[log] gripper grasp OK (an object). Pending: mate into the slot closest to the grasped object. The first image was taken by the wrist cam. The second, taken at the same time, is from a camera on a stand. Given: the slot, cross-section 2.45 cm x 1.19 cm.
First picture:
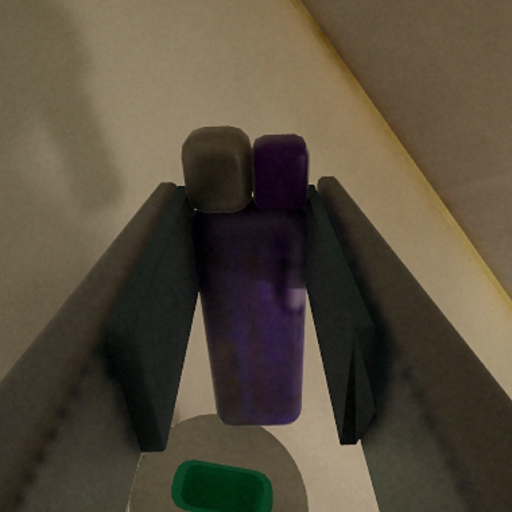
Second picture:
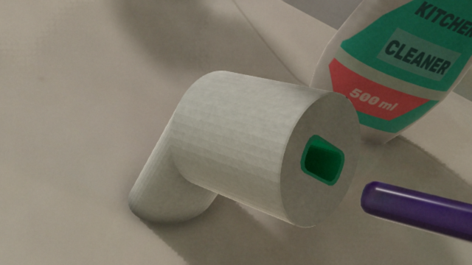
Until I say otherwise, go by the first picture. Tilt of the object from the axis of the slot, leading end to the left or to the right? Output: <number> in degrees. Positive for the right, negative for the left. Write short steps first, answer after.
Leading end at (259, 414)
50 mm back along its center line: (252, 269)
If it were straight, that would be at (307, 263)
The difference has a component of 50.3 px to the left
At about 4.52 px/mm, that's 50.3 / 4.52 = 11.1 mm
Its tail end leans asin(11.1 / 50) = 13° that way, so its leading end points to the right
Final answer: 13

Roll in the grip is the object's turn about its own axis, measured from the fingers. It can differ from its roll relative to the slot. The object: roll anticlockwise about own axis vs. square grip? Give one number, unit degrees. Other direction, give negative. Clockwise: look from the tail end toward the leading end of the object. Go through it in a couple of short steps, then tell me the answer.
Across its leading end, its midline runs from (223, 415) to (294, 413)
Square in the fingers, that would run from (223, 415) to (294, 413)
So it's rolled about 0°
Final answer: 0

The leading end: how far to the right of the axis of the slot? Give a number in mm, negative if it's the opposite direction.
3.4

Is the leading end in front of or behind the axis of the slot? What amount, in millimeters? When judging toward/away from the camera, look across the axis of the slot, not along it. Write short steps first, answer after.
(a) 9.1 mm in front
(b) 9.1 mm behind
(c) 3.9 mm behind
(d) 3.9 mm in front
The first picture: leading end at (259, 414), slot at (223, 489)
The second picture: leading end at (365, 197), slot at (323, 161)
Let g be the gap along the axis, d the offset away from the first picture's camera, and s the offset to the right in the first picture
s ≈ 3.4 mm
In the first picture it looks 19.7 mm out along the axis: 0.52 g + 0.85 d - 0.02 s = 19.7
In the second picture it looks 16.4 mm out along the axis: 0.85 g - 0.17 d - 0.49 s = 16.4
Solving: g = 23.1 mm, d = 9.1 mm
Final answer: b

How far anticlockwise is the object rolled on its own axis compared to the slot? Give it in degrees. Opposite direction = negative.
3

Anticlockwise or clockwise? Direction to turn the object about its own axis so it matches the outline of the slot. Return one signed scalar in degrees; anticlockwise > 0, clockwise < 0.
-3

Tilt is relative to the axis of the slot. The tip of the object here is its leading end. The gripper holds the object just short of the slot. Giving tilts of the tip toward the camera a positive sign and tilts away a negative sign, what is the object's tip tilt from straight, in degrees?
-8°

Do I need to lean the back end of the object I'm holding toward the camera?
No.
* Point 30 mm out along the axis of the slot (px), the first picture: (244, 419)
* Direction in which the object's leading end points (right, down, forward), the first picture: [0.04, 0.86, 0.51]
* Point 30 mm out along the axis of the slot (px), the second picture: (398, 183)
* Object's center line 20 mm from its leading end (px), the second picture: (427, 213)
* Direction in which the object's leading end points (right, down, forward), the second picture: [-0.87, -0.20, 0.44]
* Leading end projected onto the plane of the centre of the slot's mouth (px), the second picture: (308, 178)
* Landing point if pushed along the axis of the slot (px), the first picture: (243, 464)

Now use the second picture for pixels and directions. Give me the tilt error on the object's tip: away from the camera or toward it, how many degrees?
Toward the camera, 15°
